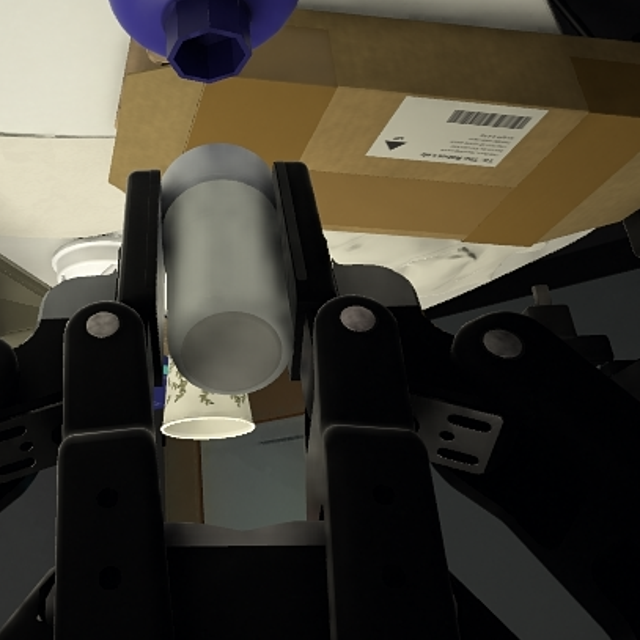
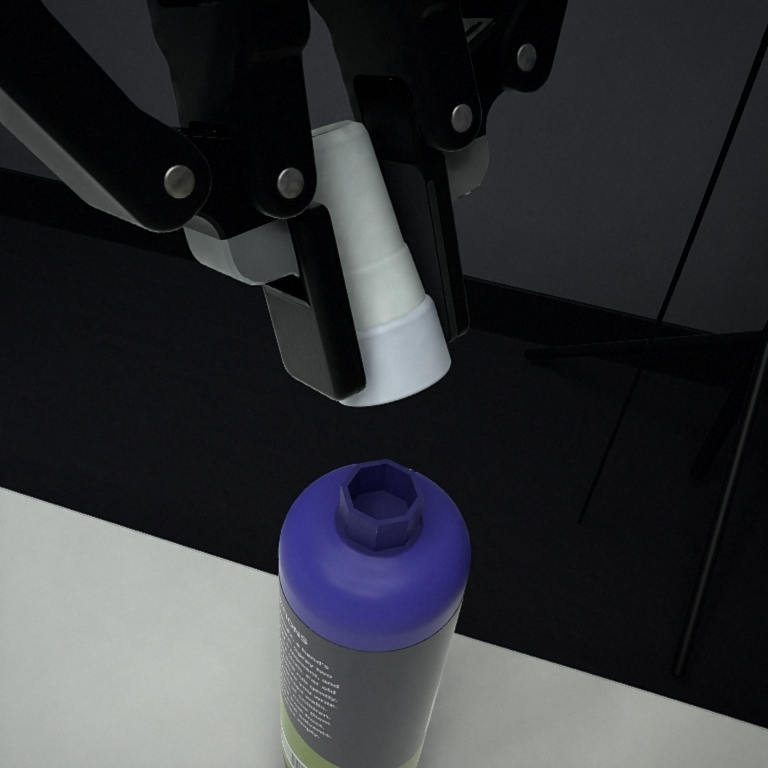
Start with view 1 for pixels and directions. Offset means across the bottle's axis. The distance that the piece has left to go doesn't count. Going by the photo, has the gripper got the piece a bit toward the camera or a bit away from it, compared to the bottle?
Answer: A bit toward the camera, 0.8 mm.
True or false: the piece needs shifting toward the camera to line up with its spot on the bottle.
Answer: False
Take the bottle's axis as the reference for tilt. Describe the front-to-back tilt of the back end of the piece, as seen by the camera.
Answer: Leaning toward the camera
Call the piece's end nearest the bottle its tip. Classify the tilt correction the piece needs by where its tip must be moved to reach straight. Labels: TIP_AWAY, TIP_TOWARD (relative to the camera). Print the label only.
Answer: TIP_TOWARD
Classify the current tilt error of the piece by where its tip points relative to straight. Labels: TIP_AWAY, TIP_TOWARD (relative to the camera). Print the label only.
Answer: TIP_AWAY
